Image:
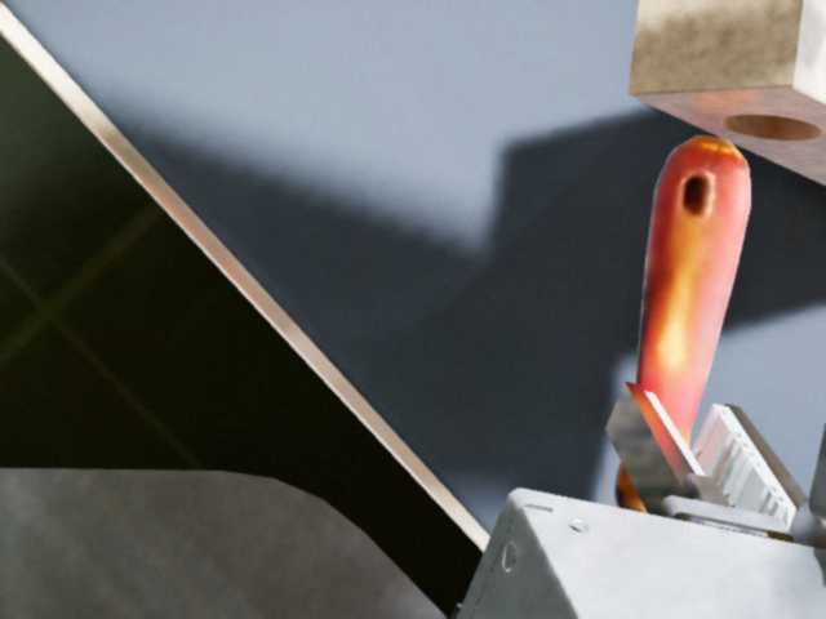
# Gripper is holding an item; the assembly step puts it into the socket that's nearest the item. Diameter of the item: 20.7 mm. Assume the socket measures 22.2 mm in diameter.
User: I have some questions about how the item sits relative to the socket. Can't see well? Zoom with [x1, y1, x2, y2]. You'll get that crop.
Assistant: [396, 0, 826, 430]
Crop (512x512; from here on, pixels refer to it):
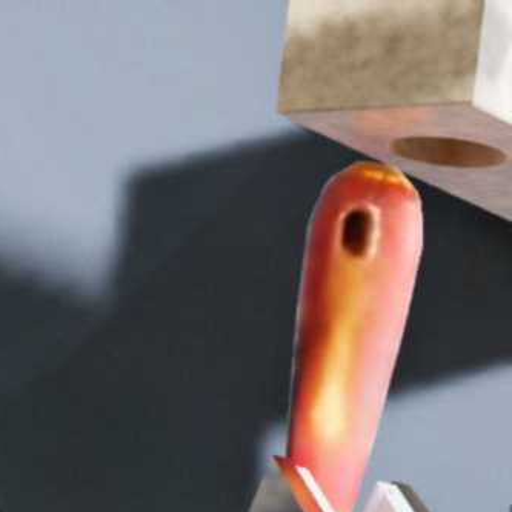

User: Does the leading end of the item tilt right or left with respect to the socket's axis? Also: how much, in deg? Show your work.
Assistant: Leading end at (377,165)
50 mm back along its center line: (329,438)
If it were straight, that would be at (344,437)
The difference has a component of 15.4 px left
At about 5.61 px/mm, that's 15.4 / 5.61 = 2.7 mm
Its rear end leans asin(2.7 / 50) = 3° that way, so its leading end points right
So: Right, 3°

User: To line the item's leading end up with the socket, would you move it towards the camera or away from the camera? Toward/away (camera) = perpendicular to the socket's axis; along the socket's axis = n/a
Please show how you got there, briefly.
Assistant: Leading end at (377,165), socket at (447,152)
Gap along the axis ≈ 5.0 mm
Pushed straight in, it lands at (380,138)
Its miss has a component of 6.3 px towards the camera
Scale that way ≈ 1.28 px/mm
Offset = 6.3 / 1.28 = 4.9 mm
So: Away

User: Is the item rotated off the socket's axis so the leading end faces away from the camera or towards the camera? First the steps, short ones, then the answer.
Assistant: If it were straight, the item would be seen about 77° from end-on
It's seen about 82° from end-on
Its rear end leans 82 - 77 = 5° away from the camera, so its leading end points towards the camera
So: Towards
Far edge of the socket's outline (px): (445,166)
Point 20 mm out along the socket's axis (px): (434,259)
